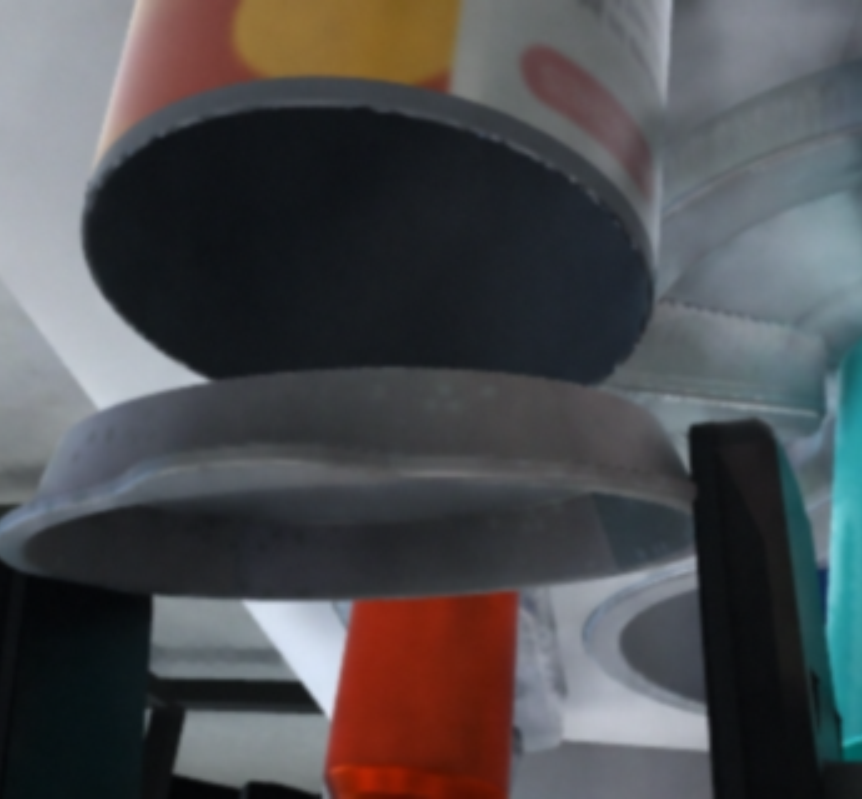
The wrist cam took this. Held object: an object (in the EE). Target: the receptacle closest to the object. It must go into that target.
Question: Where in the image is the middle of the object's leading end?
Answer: (363, 456)

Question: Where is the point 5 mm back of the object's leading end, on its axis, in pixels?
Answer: (365, 508)

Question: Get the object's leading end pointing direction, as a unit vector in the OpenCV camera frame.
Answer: [-0.03, -0.96, 0.28]

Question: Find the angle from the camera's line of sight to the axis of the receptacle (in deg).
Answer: 57.4

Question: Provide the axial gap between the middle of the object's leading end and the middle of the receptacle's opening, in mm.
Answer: 24.5

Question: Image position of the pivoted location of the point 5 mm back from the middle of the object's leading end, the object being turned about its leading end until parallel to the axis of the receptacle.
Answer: (356, 504)

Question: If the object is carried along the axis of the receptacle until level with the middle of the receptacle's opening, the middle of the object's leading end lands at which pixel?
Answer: (395, 243)

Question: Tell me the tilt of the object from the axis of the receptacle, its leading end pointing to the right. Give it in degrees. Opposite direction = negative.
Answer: -9.7

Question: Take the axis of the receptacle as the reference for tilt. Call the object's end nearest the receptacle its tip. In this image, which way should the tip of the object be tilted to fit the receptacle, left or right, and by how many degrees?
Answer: Right, 9.7 degrees

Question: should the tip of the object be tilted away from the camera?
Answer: yes

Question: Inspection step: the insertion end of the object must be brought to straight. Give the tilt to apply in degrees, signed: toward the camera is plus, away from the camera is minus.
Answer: -11.7°

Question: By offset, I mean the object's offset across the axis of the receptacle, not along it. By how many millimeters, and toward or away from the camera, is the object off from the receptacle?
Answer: 10.3 mm toward the camera.

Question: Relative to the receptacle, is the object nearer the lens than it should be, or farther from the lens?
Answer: Nearer
